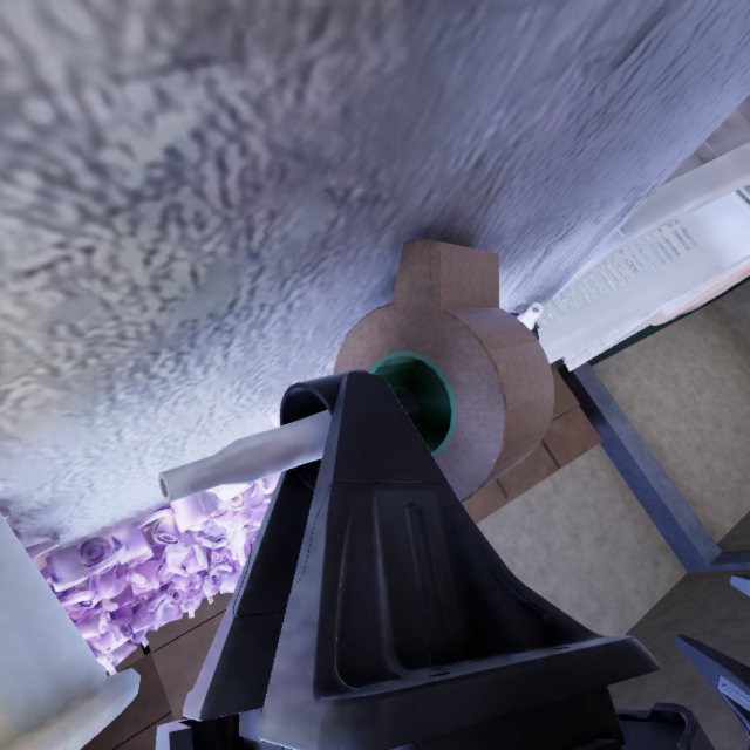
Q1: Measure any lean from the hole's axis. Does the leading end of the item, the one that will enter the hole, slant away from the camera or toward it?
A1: toward

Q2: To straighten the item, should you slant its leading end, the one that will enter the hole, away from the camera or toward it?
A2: away
